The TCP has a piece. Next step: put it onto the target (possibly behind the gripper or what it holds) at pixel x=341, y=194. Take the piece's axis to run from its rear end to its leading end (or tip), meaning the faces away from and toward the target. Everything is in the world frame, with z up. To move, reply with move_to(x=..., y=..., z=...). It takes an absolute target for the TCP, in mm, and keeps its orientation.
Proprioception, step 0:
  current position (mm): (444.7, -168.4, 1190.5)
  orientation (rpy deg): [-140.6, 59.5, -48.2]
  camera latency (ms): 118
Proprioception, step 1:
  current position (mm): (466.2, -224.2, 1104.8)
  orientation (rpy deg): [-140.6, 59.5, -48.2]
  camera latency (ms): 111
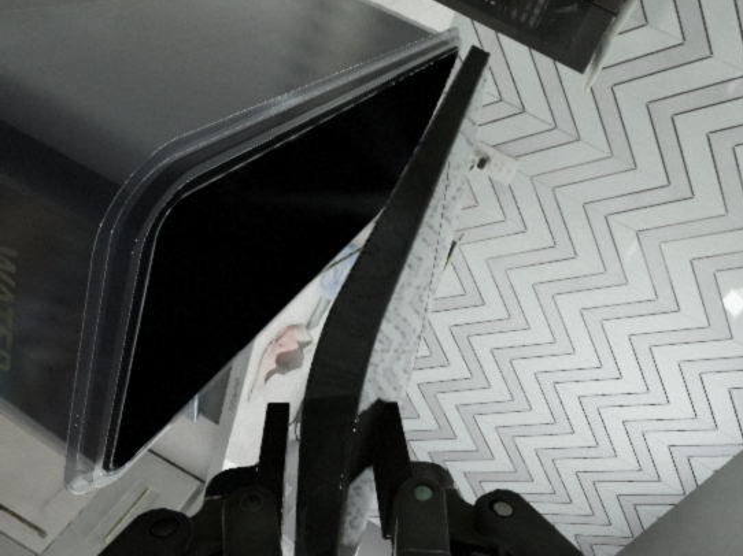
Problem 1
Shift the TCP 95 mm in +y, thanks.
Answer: move_to(x=466.2, y=-129.2, z=1104.8)
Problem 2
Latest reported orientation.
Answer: [-140.6, 59.5, -48.2]
